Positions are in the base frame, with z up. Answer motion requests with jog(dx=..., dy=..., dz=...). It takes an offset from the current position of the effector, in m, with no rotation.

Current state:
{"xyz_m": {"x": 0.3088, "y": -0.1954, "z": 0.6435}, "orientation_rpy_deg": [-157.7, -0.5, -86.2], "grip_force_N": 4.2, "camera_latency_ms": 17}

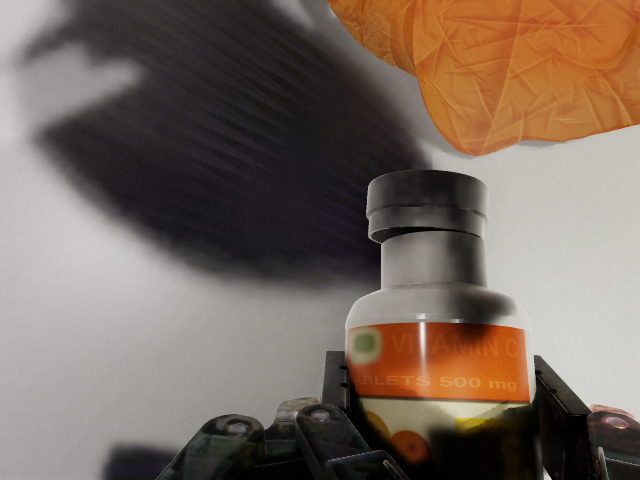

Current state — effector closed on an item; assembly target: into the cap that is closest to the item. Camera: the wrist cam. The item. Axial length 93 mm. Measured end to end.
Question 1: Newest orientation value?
[-157.7, -0.5, -86.2]
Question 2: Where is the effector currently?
{"x": 0.3088, "y": -0.1954, "z": 0.6435}
